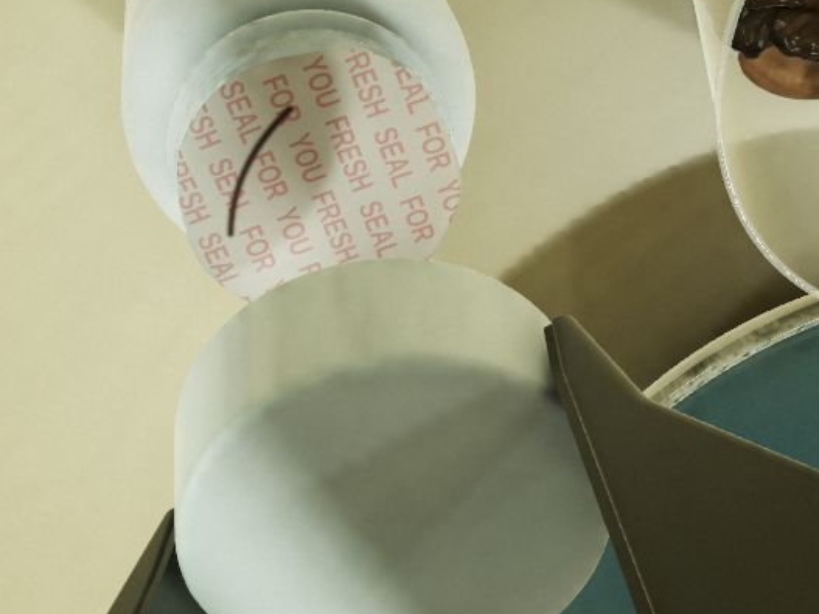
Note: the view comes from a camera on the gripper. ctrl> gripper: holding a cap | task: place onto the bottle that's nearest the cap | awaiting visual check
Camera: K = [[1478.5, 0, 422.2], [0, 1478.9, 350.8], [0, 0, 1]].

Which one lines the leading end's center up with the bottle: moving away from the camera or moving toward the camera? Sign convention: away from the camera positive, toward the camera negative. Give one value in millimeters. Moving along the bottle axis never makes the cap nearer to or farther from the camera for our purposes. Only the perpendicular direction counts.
-9.9
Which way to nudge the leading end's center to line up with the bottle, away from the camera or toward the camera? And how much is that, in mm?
9.9 mm toward
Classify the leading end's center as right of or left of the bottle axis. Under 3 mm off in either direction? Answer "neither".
neither
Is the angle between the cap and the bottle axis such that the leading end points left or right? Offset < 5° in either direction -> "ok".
ok
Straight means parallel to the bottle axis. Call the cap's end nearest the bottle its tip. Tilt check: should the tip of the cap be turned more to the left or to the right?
left
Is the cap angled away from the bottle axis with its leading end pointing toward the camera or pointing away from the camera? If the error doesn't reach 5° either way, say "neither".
neither
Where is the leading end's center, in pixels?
(381, 429)
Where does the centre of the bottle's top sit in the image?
(323, 190)
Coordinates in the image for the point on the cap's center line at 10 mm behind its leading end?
(391, 489)
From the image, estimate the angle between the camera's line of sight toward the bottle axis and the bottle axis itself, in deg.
26
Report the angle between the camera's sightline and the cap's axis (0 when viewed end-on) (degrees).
39
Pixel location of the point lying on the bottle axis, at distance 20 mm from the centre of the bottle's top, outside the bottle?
(339, 264)
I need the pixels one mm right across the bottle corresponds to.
7.8
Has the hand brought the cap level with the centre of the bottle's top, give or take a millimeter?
no
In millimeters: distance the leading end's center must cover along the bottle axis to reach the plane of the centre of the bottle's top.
40.3 mm
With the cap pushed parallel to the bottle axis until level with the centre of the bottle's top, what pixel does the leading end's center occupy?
(341, 256)
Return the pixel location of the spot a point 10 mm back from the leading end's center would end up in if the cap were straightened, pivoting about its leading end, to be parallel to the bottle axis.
(394, 484)
